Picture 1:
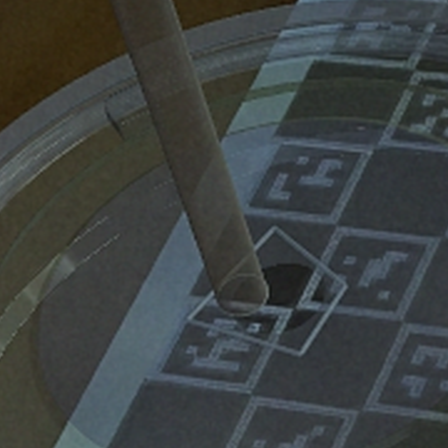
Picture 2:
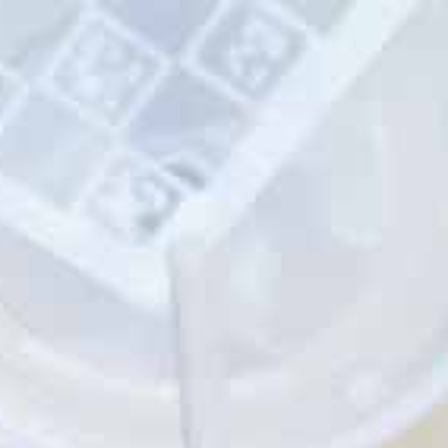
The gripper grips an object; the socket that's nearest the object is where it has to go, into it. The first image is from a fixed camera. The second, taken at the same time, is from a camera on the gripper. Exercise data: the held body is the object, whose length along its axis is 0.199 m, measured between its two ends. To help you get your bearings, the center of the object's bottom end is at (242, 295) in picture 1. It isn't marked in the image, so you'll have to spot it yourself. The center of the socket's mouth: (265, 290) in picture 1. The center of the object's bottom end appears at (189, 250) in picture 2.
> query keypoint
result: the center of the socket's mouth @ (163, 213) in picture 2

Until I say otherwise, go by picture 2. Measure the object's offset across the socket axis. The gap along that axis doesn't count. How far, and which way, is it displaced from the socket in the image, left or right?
4 mm right
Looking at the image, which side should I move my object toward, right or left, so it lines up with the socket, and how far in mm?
Left, 4 mm
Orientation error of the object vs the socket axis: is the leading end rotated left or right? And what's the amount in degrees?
7° left
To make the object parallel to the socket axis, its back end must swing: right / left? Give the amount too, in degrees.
7° left
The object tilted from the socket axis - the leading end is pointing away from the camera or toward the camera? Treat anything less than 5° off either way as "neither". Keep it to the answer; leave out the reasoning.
neither
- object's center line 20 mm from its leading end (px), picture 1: (204, 185)
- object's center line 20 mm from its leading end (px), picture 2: (199, 347)
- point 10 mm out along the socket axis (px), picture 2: (157, 260)
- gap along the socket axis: 4 mm
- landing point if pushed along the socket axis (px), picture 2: (192, 231)
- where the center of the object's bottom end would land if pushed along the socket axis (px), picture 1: (251, 320)
